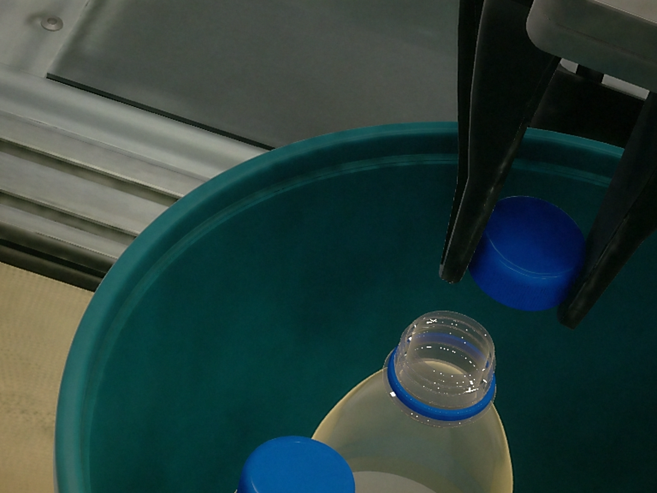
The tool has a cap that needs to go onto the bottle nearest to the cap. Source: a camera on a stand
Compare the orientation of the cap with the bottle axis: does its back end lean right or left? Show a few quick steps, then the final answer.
Bottom at (520, 265)
10 mm back along its center line: (531, 242)
If it were straight, that would be at (528, 240)
The difference has a component of 3.1 px right
At about 3.78 px/mm, that's 3.1 / 3.78 = 0.8 mm
Its back end leans asin(0.8 / 10) = 5° that way, so its bottom points left
Final answer: Right

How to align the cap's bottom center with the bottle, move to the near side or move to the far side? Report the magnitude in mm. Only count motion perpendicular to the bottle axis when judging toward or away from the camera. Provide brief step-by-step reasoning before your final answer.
Bottom at (520, 265), bottle at (451, 343)
Gap along the axis ≈ 27.8 mm
Pushed straight on, it lands at (497, 334)
Its miss has a component of 22.9 px to the far side
Scale that way ≈ 2.6 px/mm
Offset = 22.9 / 2.6 = 8.8 mm
Final answer: 8.8 mm to the near side

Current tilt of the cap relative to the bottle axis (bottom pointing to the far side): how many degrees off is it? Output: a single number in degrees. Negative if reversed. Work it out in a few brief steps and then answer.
If it were straight, the cap would be seen about 46° from end-on
It's seen about 42° from end-on
Its back end leans 46 - 42 = 4° to the near side, so its bottom points to the far side
Final answer: 4
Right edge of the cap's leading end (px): (573, 286)
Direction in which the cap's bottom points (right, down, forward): [-0.23, 0.62, 0.75]
